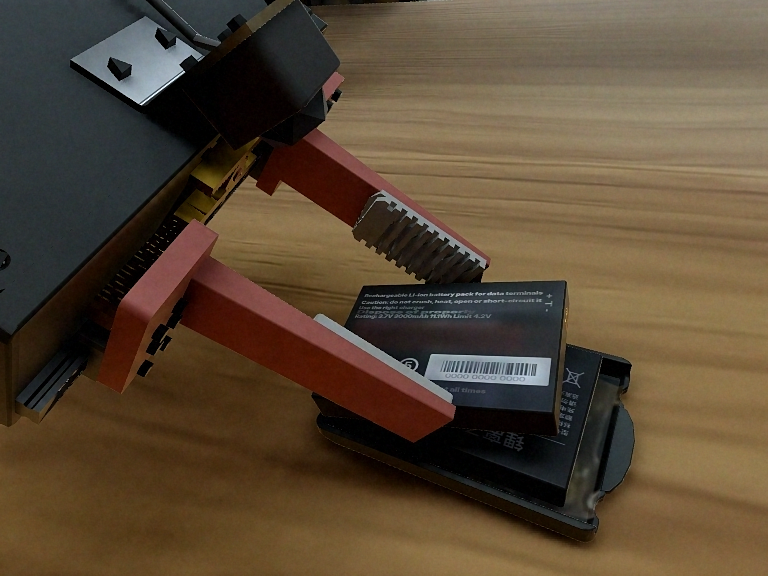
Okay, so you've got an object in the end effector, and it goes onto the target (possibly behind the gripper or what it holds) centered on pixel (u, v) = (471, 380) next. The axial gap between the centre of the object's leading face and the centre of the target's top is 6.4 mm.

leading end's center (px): [447, 359]
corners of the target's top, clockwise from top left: [403, 302], [604, 353], [567, 492], [336, 408]
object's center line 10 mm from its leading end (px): [440, 337]
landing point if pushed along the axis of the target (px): [448, 372]

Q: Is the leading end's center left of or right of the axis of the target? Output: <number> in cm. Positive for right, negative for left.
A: -0.70

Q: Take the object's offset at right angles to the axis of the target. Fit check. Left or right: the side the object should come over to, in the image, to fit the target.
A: Right

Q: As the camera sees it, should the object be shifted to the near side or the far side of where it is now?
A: the near side

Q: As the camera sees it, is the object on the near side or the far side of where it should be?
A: the far side

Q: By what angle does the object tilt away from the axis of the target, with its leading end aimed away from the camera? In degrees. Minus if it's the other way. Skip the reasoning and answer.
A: -2.1

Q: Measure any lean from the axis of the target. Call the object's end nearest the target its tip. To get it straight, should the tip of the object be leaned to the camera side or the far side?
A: Lean it 2.1° to the far side.

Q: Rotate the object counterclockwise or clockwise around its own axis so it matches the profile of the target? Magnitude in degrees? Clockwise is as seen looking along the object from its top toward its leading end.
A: 9.3° clockwise

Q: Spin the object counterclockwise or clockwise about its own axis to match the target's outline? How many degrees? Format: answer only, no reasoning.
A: 9.3° clockwise

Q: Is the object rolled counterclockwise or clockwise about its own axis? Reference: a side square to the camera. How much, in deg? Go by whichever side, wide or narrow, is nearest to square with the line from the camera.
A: 26.8° clockwise

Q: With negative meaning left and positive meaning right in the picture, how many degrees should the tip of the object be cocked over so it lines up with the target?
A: -10.2°
